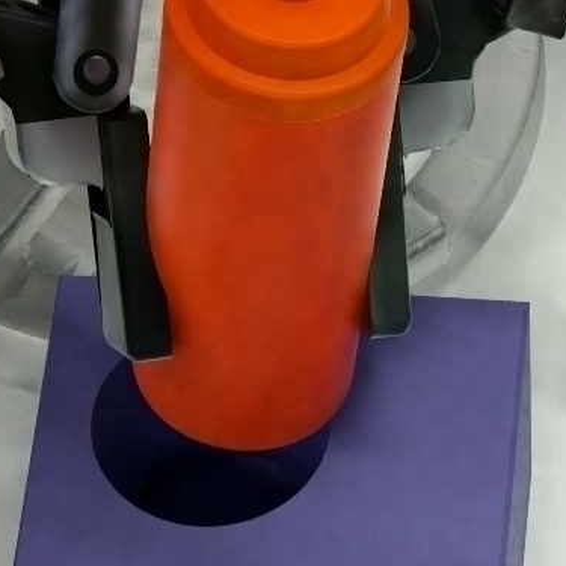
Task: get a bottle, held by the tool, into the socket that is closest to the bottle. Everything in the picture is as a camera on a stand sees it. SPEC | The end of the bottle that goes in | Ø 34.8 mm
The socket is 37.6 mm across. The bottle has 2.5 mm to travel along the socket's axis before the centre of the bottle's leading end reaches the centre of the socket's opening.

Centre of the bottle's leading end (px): [242, 364]
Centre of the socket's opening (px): [211, 423]
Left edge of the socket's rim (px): [90, 437]
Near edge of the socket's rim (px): [223, 525]
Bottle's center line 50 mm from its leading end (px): [267, 164]
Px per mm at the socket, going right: 6.4
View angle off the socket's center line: 32°
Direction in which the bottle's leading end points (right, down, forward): [-0.12, 0.58, 0.81]
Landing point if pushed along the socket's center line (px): [243, 372]
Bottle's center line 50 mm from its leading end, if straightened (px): [221, 179]

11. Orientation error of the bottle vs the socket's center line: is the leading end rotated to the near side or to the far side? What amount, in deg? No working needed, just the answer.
Near side, 2°

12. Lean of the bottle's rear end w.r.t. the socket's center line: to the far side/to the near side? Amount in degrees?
Far side, 2°

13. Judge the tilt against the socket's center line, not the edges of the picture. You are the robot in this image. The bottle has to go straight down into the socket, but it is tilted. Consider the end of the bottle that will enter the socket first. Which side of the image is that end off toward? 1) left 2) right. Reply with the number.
1

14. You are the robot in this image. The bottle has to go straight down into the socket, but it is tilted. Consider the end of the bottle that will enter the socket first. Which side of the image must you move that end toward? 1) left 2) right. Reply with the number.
2

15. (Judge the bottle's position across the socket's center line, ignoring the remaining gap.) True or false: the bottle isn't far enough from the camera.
False

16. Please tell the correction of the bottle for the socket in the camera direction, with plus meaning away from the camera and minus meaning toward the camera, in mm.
-8.6 mm

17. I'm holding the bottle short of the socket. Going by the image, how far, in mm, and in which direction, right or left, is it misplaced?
5.9 mm, right
